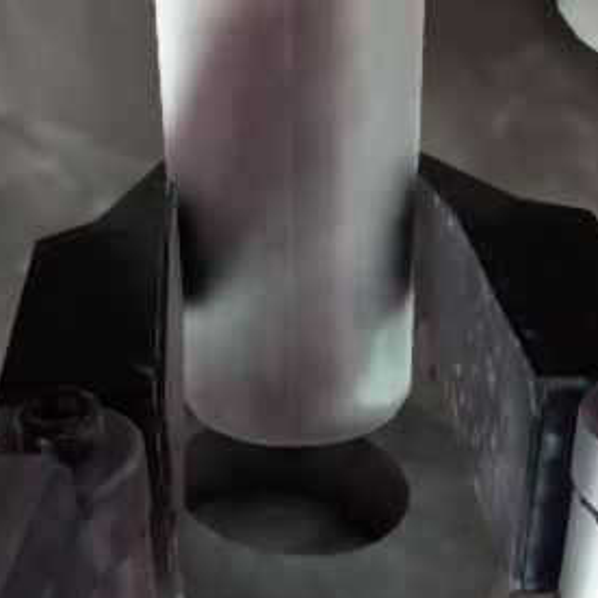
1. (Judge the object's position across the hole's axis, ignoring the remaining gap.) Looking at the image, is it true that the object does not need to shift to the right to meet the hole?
No
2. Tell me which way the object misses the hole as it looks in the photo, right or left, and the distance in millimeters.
Left, 0.7 millimeters
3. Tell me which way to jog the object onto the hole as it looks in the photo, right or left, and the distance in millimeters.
Right, 0.7 millimeters
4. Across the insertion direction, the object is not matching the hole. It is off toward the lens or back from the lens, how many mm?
Back from the lens, 6.4 mm.
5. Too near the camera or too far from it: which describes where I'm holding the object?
Too far from it.
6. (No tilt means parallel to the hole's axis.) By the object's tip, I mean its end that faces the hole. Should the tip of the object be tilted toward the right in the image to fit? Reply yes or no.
no
